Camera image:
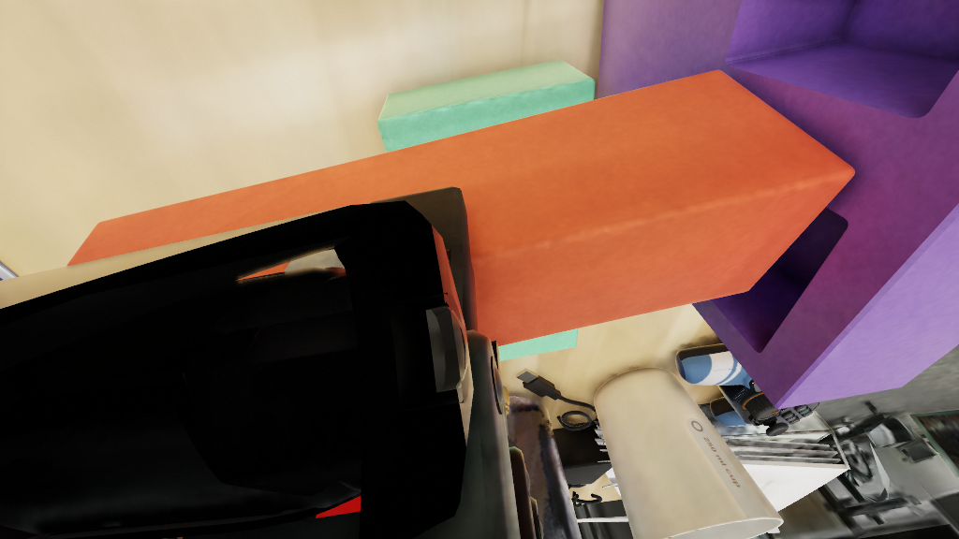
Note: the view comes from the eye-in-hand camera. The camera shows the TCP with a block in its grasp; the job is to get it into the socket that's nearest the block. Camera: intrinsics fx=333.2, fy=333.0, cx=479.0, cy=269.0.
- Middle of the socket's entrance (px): [730, 242]
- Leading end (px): [736, 184]
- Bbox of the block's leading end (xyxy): [671, 66, 867, 292]
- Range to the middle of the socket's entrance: 10.6 cm
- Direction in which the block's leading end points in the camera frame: [0.97, -0.23, -0.03]
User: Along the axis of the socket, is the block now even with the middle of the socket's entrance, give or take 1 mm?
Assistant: Yes
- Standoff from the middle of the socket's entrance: 1.0 mm
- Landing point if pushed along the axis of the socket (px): [740, 183]
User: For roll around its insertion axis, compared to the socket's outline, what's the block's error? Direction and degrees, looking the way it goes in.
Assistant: Clockwise 12°
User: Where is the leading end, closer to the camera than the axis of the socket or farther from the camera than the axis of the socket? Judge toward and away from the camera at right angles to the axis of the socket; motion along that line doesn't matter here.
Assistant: Closer
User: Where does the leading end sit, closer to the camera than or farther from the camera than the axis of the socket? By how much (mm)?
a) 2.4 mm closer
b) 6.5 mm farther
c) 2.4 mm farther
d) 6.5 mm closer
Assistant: d
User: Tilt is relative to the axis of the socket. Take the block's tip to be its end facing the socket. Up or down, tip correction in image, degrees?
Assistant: Down 2°
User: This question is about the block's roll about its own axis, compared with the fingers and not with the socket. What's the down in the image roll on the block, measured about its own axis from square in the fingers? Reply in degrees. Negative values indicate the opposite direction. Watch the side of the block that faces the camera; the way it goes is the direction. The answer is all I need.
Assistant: +8
